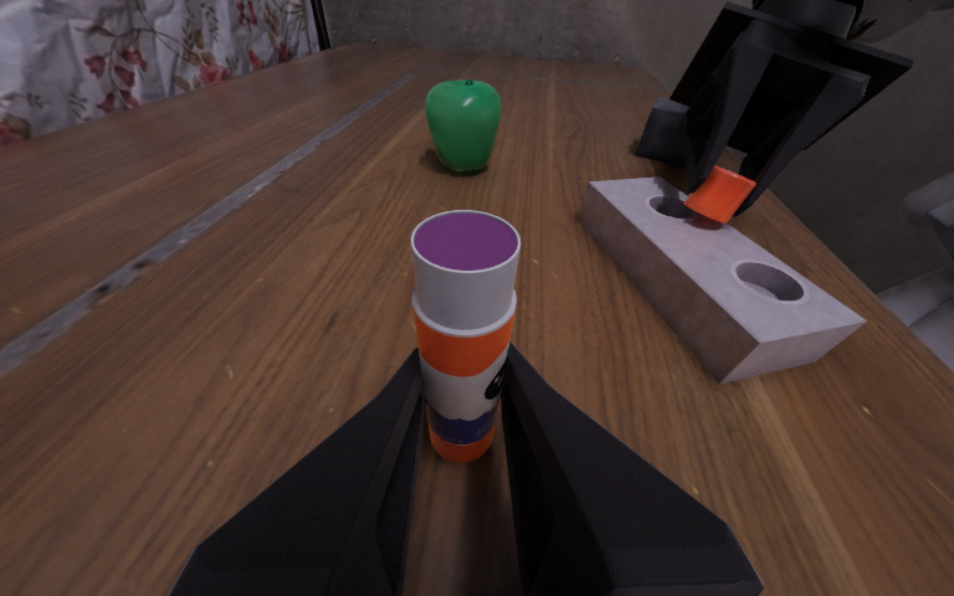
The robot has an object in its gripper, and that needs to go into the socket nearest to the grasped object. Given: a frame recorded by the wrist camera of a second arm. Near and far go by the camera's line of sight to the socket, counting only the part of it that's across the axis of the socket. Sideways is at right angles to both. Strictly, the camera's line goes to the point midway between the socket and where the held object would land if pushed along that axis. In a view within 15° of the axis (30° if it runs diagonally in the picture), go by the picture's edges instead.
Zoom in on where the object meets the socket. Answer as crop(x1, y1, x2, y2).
crop(620, 140, 780, 300)
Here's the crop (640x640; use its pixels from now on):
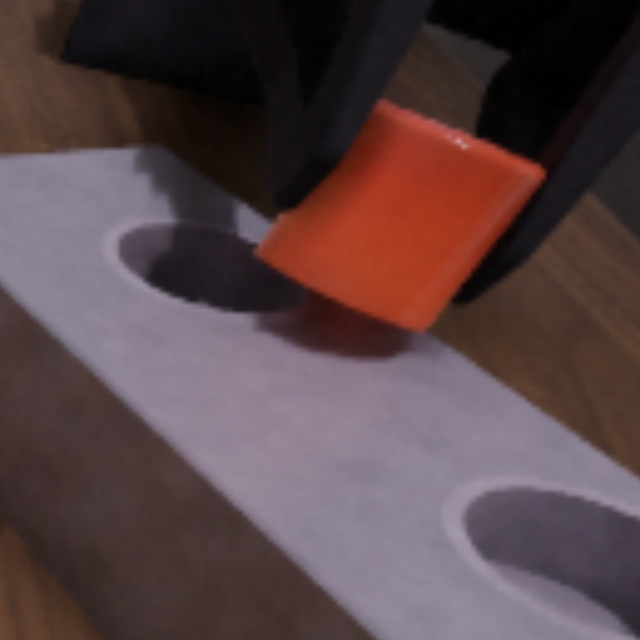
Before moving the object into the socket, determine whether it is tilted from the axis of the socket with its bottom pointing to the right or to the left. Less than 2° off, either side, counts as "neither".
Left
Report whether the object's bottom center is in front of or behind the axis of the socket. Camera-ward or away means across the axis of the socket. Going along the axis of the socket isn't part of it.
In front
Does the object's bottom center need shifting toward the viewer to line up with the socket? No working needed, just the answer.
No
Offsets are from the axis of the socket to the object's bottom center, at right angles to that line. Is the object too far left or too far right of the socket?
right
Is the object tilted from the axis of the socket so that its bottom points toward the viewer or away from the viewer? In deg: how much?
Toward, 16°
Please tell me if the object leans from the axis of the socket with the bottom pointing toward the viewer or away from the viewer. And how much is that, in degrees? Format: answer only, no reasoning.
Toward, 16°
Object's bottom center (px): (338, 289)
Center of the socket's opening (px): (210, 266)
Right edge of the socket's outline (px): (306, 296)
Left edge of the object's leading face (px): (254, 250)
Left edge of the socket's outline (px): (119, 238)
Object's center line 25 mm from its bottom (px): (454, 134)
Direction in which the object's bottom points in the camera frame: [-0.31, 0.77, 0.55]
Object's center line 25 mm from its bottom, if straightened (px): (427, 135)
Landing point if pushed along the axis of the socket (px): (320, 319)
